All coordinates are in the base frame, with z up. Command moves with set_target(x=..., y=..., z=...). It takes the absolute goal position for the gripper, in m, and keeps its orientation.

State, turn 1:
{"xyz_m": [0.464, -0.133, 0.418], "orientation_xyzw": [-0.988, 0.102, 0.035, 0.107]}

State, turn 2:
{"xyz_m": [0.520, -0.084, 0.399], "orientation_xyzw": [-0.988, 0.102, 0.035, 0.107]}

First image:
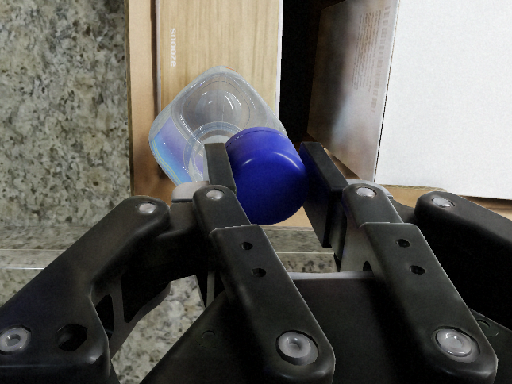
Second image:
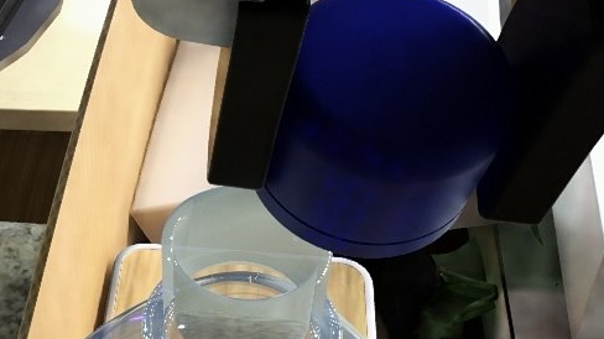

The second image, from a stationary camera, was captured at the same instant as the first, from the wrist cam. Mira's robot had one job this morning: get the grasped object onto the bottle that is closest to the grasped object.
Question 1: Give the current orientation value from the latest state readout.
[-0.988, 0.102, 0.035, 0.107]
